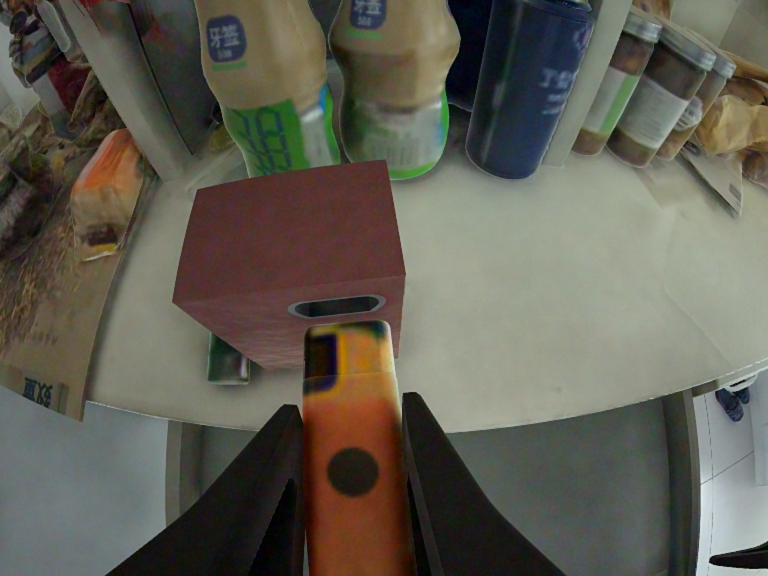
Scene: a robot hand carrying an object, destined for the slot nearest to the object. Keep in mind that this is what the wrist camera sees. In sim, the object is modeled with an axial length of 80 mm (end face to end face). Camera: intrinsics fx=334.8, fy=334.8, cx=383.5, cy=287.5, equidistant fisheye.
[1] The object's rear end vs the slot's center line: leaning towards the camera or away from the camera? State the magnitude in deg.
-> 9 degrees towards
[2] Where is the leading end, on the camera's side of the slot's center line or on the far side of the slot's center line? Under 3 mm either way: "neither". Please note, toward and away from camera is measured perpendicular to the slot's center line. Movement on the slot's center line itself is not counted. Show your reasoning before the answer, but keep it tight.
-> Leading end at (346, 329), slot at (336, 307)
Gap along the axis ≈ 7.4 mm
Pushed straight in, it lands at (345, 303)
Its miss has a component of 3.5 px towards the camera
Scale that way ≈ 1.48 px/mm
Offset = 3.5 / 1.48 = 2.4 mm
So: neither
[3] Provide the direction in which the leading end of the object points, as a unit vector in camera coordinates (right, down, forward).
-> [-0.09, -0.81, 0.58]
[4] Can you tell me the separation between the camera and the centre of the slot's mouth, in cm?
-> 9.2 cm
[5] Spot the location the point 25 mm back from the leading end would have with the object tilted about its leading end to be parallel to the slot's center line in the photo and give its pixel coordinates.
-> (355, 426)
